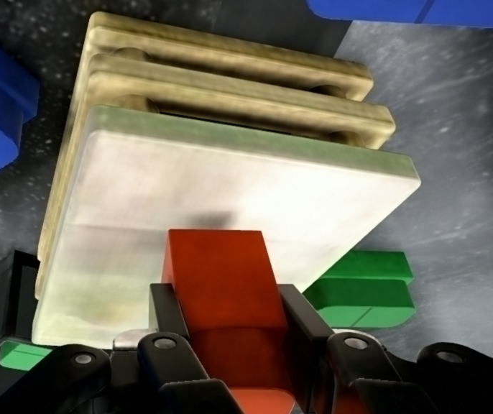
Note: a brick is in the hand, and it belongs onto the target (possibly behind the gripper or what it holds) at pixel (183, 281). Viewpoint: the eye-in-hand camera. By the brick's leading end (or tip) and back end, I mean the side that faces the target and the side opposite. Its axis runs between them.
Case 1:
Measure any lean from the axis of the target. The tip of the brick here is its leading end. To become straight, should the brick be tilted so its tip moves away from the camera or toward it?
It should be tilted so its tip moves toward the camera.
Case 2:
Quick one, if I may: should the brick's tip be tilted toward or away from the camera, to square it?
Toward
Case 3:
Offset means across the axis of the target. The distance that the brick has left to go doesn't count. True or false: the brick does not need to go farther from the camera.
True
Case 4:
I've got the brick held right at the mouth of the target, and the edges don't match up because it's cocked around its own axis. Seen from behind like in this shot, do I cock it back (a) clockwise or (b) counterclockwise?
a
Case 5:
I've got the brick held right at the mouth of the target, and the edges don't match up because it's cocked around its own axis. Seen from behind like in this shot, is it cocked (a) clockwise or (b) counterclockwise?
b
